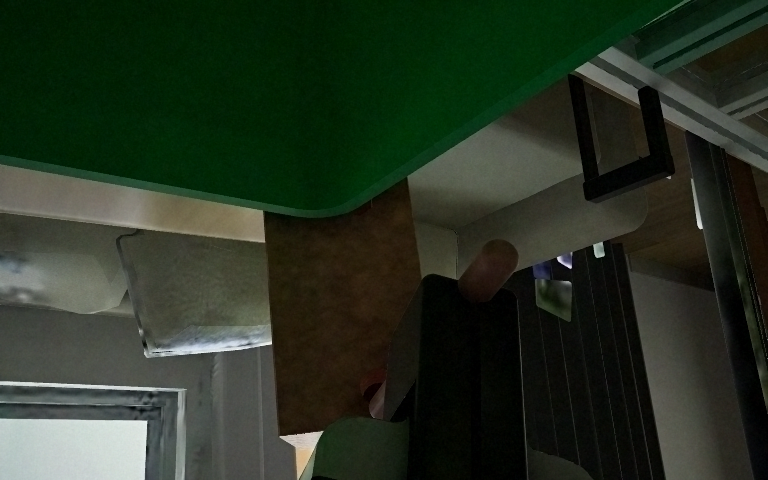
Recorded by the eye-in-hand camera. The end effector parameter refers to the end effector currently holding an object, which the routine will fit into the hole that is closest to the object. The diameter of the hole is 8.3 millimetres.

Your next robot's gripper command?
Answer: Tilt the object's tail end 16° to the left and 14° toward the bottom of the picture, pivoting on its leading end. Move the object 5 mm toward the top of the picture. Then guide it straight in.
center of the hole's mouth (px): (378, 386)
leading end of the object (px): (379, 410)
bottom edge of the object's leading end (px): (380, 423)
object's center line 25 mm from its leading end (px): (416, 364)
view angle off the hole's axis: 8°
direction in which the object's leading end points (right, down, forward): [-0.28, 0.54, 0.79]
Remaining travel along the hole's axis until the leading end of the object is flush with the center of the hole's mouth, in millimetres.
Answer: Hard to tell from nearly end-on: roughly 0 to 14 mm. A look from the side would settle it.
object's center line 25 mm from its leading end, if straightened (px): (379, 395)
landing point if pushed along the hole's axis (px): (379, 411)
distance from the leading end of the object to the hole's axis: 5 mm
